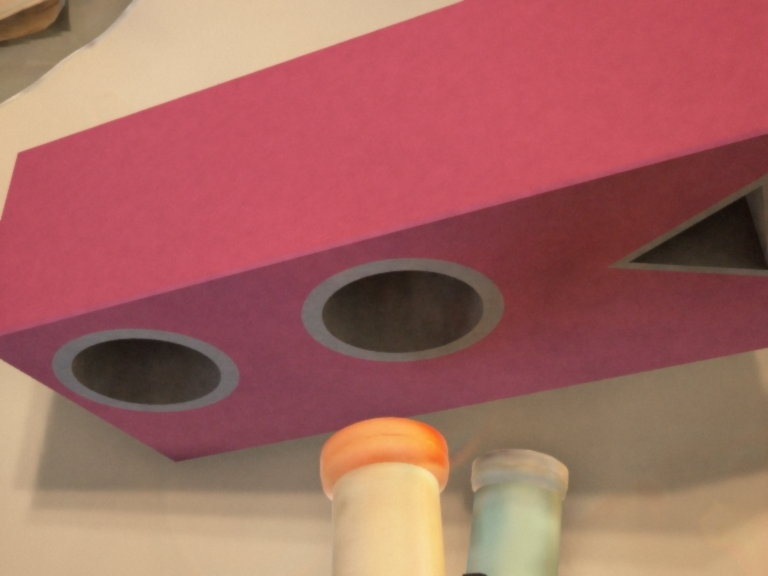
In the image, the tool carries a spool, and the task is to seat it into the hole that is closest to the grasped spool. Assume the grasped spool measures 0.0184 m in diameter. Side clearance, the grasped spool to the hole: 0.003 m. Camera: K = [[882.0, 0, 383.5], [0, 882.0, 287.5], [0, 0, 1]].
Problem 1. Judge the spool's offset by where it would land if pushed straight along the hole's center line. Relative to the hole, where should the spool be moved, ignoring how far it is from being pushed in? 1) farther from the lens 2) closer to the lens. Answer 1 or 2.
2
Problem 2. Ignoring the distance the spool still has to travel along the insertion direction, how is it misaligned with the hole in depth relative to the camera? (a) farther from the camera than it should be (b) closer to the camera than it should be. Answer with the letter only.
a
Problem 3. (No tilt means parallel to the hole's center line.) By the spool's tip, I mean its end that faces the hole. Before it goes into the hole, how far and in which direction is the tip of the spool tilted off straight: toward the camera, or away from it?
12° away from the camera
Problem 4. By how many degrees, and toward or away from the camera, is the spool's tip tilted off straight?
12 degrees, away from the camera.
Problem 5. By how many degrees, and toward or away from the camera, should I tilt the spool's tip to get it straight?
12 degrees, toward the camera.
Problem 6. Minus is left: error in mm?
-3.5 mm
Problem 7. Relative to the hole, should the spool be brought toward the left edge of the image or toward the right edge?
It should be brought toward the right edge.
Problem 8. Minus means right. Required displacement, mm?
-3.5 mm
